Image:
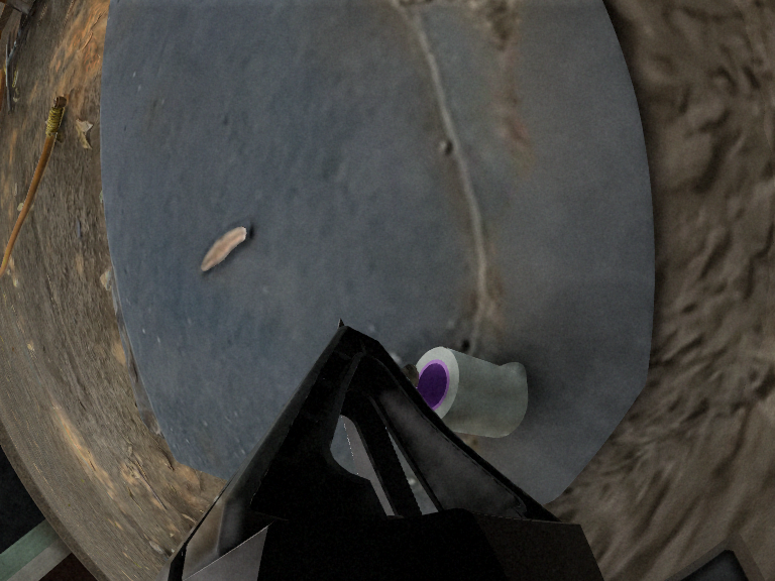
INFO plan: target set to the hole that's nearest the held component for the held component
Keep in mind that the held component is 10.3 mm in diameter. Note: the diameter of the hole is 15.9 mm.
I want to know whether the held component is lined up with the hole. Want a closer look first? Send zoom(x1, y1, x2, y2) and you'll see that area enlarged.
zoom(380, 350, 490, 460)
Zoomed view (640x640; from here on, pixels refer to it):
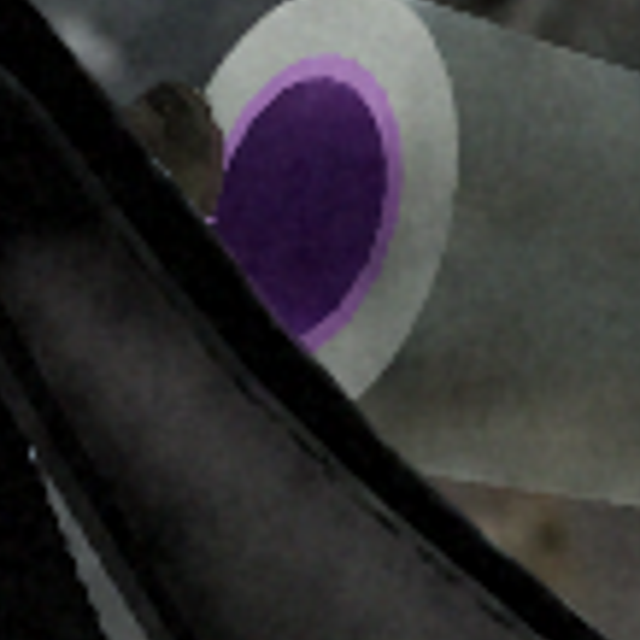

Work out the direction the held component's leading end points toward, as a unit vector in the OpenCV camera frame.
[0.84, 0.34, 0.43]

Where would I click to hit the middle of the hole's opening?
(294, 208)

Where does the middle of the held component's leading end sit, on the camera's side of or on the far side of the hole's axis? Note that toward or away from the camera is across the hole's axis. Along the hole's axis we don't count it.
Camera's side

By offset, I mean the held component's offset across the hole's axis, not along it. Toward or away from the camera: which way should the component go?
Away from the camera

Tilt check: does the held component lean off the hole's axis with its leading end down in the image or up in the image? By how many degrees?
1 degree up

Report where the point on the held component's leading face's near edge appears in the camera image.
(236, 195)

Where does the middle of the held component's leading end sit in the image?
(183, 180)

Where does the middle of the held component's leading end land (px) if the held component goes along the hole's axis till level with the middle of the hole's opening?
(328, 219)

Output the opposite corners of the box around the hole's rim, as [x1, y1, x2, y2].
[211, 77, 385, 341]

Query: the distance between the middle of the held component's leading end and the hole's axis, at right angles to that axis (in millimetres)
3.4
